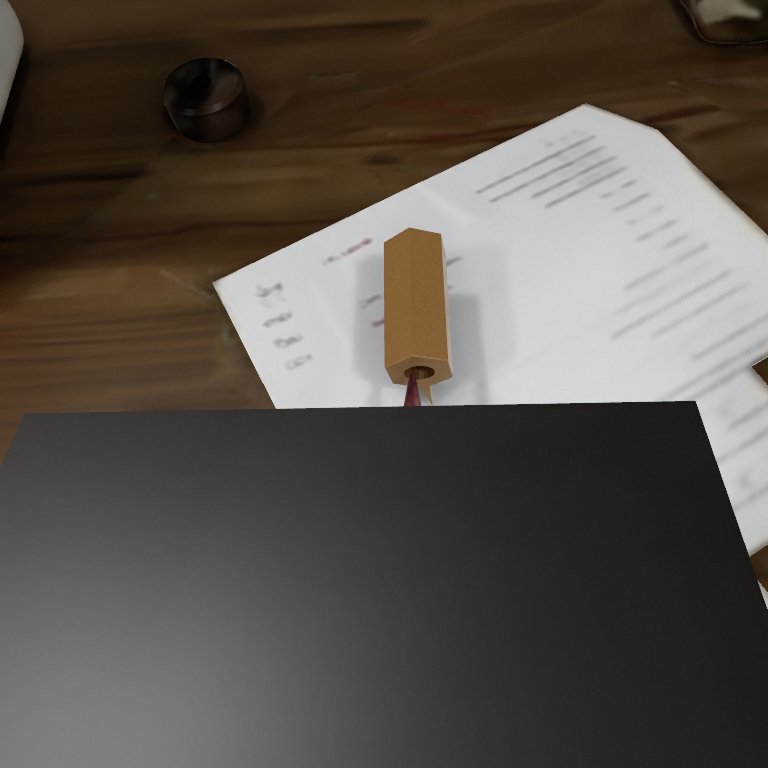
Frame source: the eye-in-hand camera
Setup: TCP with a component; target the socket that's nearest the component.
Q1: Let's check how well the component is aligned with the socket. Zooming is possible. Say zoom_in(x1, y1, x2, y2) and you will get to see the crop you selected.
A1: zoom_in(380, 310, 480, 410)
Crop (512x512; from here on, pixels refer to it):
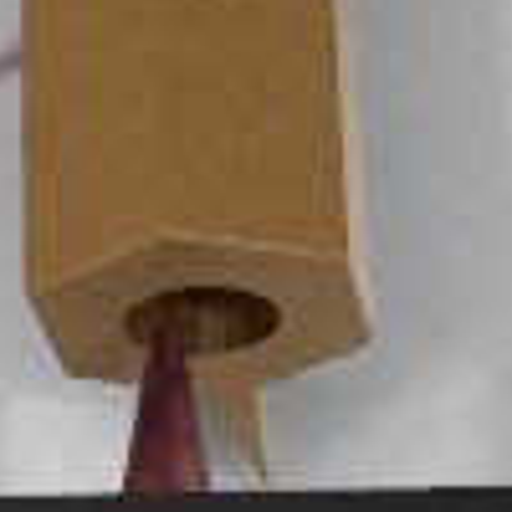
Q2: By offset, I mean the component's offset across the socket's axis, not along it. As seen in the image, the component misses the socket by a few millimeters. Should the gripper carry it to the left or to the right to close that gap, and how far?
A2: To the right, 2 mm
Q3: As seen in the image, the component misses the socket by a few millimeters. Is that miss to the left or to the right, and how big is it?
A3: To the left, 2 mm
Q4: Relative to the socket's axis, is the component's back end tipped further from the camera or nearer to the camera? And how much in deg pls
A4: Nearer, 5°
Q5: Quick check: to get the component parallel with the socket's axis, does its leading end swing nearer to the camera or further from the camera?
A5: Nearer
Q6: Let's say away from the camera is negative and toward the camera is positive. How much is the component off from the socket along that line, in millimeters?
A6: +4 mm
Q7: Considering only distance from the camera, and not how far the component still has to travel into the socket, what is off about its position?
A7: It is too close to the camera
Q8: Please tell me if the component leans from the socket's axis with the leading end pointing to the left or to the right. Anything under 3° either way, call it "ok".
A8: ok
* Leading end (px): (165, 326)
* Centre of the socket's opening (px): (201, 322)
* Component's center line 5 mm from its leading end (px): (165, 393)
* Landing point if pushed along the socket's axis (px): (164, 292)
